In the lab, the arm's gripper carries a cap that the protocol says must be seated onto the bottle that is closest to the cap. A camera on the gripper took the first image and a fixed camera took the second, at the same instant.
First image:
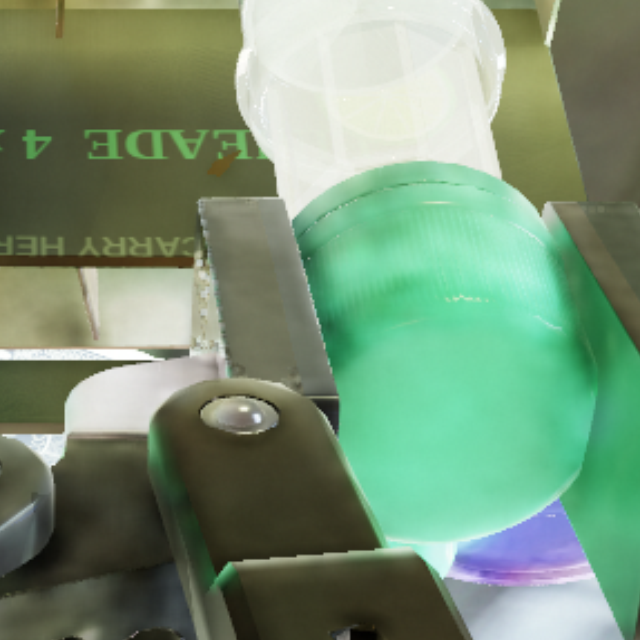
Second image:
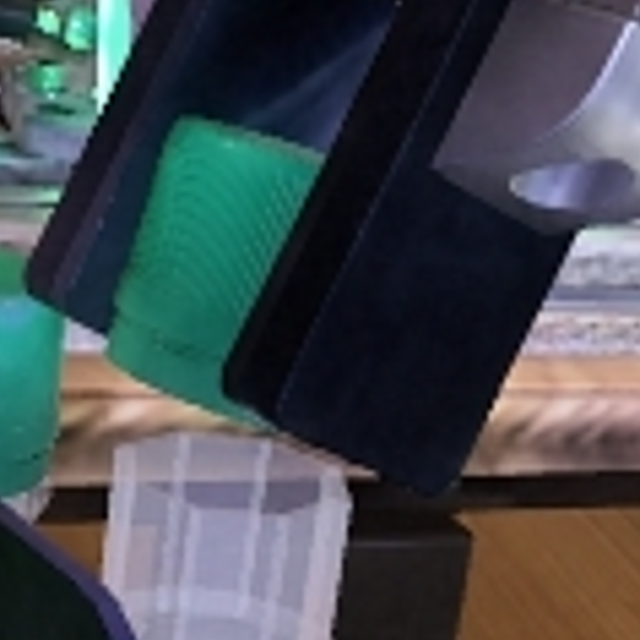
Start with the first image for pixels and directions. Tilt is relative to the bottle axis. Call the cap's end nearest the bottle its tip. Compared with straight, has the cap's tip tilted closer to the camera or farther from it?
Farther from the camera.
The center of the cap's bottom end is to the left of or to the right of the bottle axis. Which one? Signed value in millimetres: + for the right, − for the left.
0
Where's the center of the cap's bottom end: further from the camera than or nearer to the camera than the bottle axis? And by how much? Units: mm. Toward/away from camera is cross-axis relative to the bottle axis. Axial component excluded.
0 mm
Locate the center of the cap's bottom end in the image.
(408, 280)
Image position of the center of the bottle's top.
(395, 226)
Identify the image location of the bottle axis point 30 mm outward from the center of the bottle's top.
(443, 502)
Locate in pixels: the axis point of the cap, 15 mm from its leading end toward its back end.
(434, 389)
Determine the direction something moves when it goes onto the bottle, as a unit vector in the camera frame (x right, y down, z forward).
[-0.01, -0.76, 0.65]
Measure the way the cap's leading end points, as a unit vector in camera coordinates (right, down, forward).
[0.01, -0.60, 0.80]
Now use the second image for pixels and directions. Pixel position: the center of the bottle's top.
(232, 473)
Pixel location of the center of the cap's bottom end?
(248, 397)
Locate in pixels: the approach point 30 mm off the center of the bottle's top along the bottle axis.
(279, 124)
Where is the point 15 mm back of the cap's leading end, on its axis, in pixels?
(301, 225)
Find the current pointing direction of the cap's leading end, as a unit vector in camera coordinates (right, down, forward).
[-0.30, 0.94, 0.16]
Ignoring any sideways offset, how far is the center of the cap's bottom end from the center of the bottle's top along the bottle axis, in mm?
7 mm
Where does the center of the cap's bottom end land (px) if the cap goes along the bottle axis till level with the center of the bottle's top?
(237, 473)
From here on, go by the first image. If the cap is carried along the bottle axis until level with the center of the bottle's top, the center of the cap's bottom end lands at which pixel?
(398, 223)
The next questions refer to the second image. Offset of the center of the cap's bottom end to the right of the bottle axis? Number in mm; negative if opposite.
0
